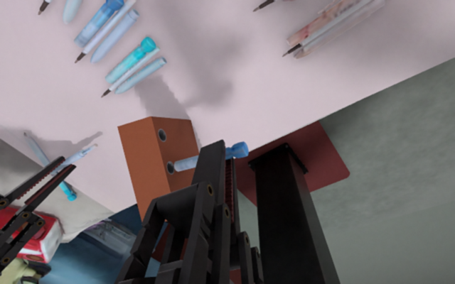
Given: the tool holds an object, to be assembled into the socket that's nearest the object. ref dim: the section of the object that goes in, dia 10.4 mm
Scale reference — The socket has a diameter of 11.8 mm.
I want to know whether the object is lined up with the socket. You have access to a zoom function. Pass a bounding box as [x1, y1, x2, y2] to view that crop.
[130, 100, 230, 200]
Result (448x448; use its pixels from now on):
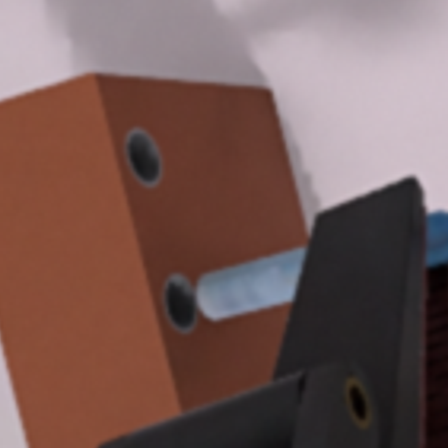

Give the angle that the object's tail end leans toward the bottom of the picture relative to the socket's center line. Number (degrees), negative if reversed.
-1

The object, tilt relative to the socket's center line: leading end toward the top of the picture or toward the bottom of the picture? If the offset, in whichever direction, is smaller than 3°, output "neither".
neither

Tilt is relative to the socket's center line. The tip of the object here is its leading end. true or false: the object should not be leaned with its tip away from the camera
true

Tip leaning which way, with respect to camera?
Away from the camera.

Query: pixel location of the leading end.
(211, 296)

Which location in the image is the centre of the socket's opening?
(181, 303)

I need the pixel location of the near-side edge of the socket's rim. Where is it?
(166, 306)

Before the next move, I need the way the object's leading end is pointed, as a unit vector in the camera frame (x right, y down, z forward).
[-0.89, 0.25, 0.37]

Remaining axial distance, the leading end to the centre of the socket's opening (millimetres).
6 mm

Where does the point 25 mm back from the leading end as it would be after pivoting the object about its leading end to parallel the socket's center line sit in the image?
(312, 273)

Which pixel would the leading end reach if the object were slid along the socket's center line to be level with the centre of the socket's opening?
(186, 302)

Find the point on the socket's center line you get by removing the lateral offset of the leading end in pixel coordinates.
(206, 297)
